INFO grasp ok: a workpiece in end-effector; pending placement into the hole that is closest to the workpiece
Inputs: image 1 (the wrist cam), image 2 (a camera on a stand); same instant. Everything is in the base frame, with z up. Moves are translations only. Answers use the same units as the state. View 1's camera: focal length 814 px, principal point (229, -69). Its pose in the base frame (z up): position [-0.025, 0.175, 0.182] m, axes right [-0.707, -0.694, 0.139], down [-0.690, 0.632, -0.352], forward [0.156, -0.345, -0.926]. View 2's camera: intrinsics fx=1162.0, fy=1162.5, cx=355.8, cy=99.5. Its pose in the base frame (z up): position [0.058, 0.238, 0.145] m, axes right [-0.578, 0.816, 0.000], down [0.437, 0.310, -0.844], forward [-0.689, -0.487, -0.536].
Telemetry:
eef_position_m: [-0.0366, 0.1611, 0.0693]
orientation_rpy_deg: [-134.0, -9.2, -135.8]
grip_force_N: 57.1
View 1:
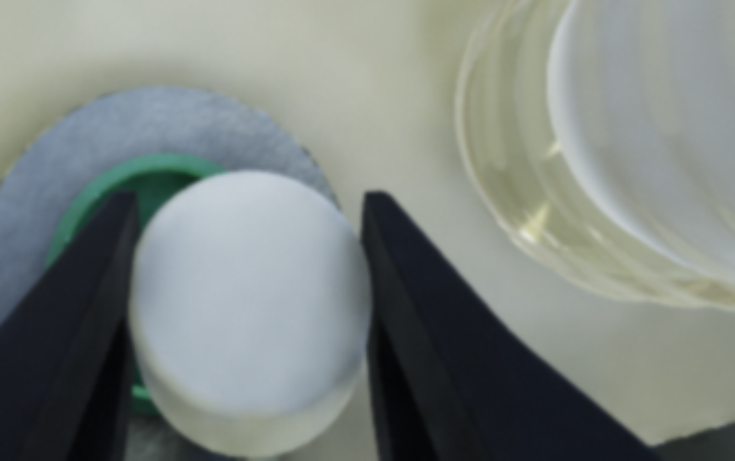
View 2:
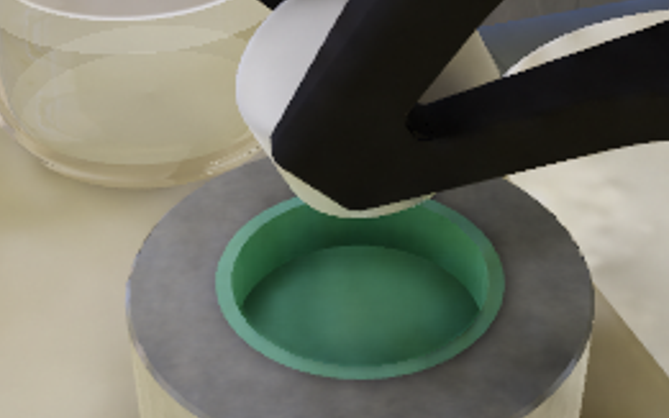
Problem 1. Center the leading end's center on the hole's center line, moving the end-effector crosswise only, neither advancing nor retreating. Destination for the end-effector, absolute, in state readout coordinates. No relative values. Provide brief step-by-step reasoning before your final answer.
Now at [-0.0366, 0.1611, 0.0693]
Move by [0.0111, 0.0032, 0.0000]
x: -0.0366 + 0.0111 = -0.0255
y: 0.1611 + 0.0032 = 0.1643
z: 0.0693 + 0.0000 = 0.0693
Final answer: [-0.0255, 0.1643, 0.0693]
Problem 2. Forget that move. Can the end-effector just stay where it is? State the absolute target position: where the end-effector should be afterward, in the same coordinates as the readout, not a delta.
[-0.0366, 0.1611, 0.0693]
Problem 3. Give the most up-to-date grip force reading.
57.1 N
